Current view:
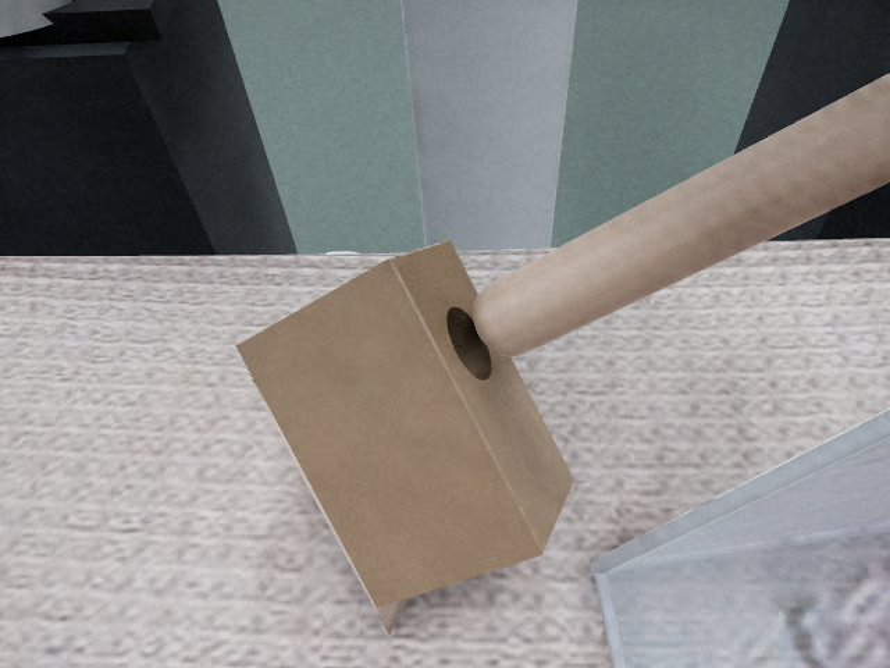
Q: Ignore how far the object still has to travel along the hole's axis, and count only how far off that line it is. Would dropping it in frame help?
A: Yes
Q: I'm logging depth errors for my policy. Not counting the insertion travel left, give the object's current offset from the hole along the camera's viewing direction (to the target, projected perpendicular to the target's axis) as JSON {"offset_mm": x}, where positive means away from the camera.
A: {"offset_mm": -2}
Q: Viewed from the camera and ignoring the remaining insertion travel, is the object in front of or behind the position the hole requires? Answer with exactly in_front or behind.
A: in_front
